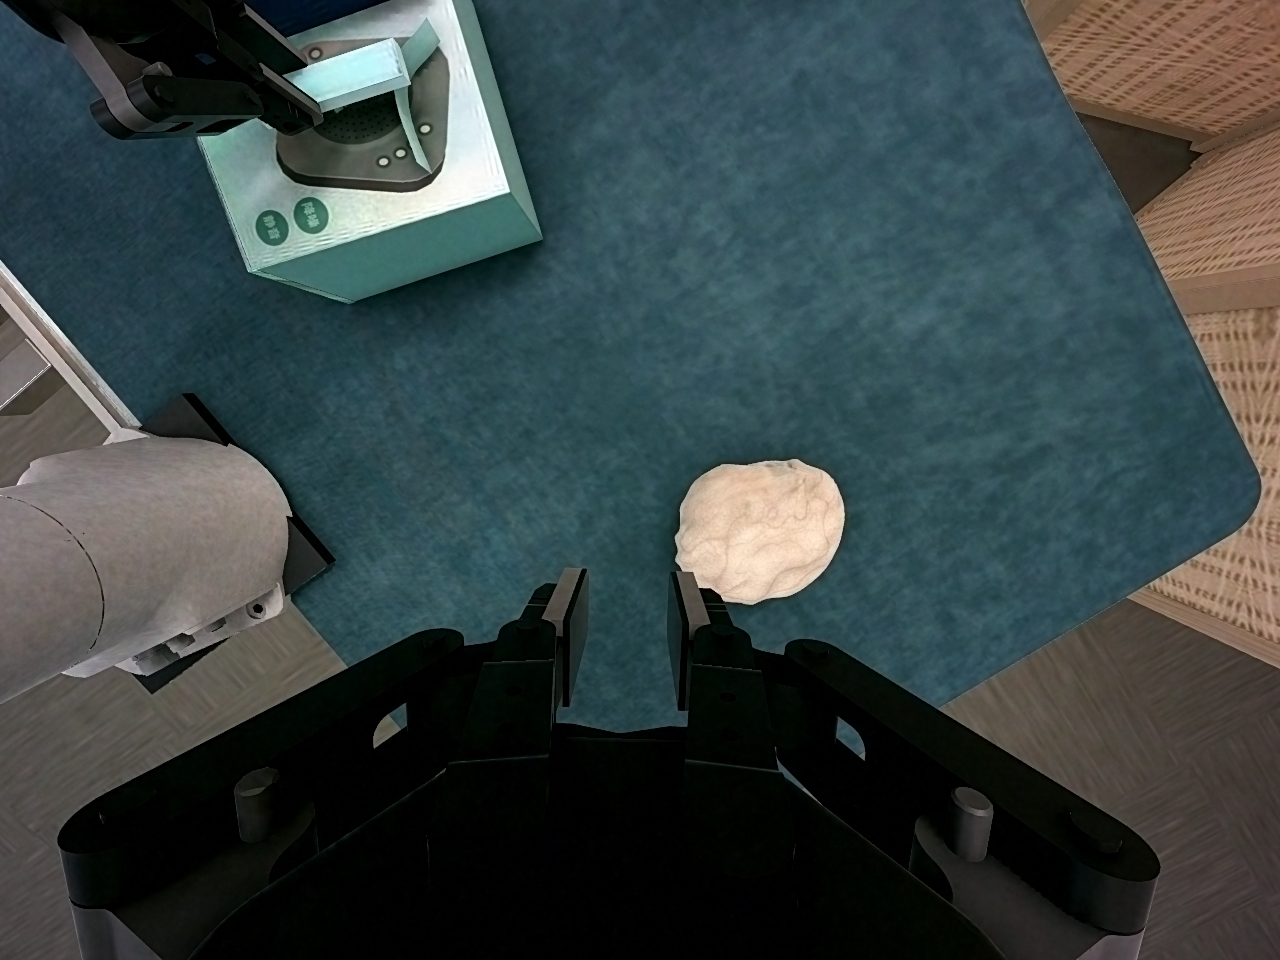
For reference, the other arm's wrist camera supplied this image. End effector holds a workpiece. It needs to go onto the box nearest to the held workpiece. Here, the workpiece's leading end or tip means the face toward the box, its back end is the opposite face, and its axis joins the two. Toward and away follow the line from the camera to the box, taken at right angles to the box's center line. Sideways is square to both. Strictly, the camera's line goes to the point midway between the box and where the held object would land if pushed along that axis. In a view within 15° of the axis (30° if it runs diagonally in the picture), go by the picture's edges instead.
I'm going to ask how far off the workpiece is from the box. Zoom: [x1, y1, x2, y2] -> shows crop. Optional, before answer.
[0, 0, 650, 650]
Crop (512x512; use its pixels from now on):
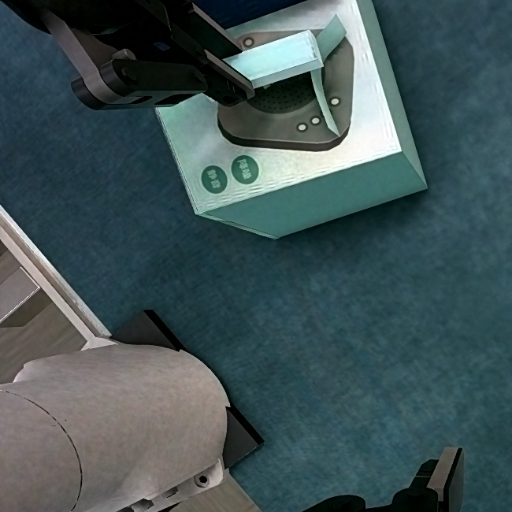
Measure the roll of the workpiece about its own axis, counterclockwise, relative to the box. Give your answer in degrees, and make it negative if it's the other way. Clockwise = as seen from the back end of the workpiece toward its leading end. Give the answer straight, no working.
-1
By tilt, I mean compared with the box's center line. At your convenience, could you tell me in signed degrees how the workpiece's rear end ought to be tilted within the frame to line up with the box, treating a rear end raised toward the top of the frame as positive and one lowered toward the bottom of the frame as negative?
-2°
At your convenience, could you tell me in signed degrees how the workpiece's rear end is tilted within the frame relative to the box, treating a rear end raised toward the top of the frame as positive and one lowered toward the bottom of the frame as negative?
+2°
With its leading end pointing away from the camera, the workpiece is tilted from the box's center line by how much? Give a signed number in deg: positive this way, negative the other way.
-6
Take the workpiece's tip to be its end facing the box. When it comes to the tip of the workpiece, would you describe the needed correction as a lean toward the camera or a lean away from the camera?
Away
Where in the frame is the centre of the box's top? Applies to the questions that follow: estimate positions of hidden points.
(269,103)
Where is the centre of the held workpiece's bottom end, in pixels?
(263,70)
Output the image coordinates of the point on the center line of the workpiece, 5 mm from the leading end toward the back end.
(258,65)
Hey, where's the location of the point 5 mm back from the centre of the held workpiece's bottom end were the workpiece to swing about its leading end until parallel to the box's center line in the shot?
(258,66)
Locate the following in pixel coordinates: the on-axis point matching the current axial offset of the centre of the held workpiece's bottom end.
(254,90)
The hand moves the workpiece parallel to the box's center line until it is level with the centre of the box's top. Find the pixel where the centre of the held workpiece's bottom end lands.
(278,85)
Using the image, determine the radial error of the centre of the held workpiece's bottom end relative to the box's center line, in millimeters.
13.6 mm
